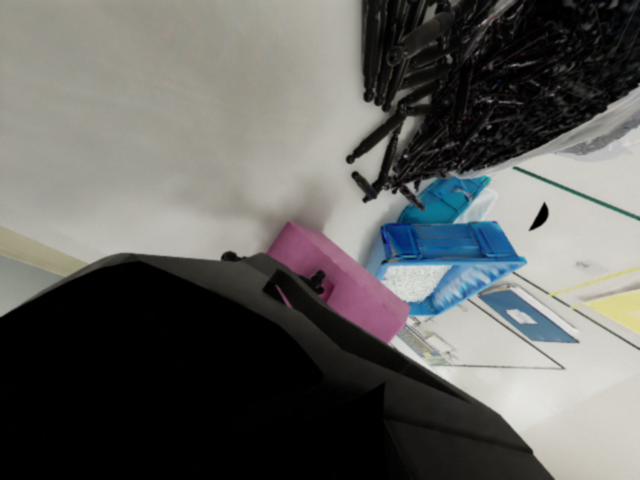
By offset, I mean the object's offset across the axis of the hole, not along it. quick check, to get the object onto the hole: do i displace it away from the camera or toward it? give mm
away from the camera, 2 mm
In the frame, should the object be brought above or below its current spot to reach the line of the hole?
Below
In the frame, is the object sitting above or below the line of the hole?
Above
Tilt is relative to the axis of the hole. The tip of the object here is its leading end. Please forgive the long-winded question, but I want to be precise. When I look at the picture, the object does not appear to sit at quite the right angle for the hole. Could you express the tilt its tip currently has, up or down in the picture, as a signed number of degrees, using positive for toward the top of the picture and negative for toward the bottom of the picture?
-19°
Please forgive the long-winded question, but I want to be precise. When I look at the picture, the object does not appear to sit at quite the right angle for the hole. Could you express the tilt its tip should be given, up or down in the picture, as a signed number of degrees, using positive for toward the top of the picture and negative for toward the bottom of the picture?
+19°
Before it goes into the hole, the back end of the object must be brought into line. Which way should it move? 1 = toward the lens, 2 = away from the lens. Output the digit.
1
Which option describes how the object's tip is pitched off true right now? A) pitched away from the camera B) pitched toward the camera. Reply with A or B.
B
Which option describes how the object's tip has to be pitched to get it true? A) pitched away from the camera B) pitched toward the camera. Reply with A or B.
A
